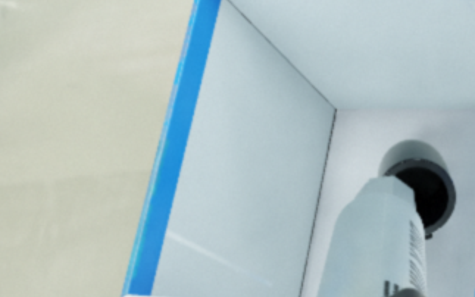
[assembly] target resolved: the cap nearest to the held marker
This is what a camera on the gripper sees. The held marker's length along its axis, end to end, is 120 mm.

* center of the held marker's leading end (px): [385, 205]
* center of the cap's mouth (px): [416, 198]
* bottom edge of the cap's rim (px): [416, 229]
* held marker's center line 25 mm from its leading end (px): [382, 236]
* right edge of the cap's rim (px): [448, 198]
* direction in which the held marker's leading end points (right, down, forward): [0.00, -0.26, 0.97]
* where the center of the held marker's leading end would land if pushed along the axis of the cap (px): [385, 190]
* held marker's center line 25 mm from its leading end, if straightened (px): [385, 232]
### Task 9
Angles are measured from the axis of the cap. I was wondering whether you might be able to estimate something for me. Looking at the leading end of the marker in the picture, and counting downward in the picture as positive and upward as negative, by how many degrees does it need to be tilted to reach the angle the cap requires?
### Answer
+2.2°
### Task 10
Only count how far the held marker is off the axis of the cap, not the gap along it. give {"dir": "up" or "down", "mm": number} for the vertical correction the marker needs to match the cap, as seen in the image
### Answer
{"dir": "down", "mm": 2.4}
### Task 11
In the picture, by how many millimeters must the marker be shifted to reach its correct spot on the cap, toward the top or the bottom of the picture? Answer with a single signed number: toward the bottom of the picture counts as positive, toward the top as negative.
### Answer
+2.4 mm
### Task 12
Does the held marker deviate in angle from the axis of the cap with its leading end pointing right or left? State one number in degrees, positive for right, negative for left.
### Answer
1.9
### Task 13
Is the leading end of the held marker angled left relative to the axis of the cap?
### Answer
no
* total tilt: 2.9°
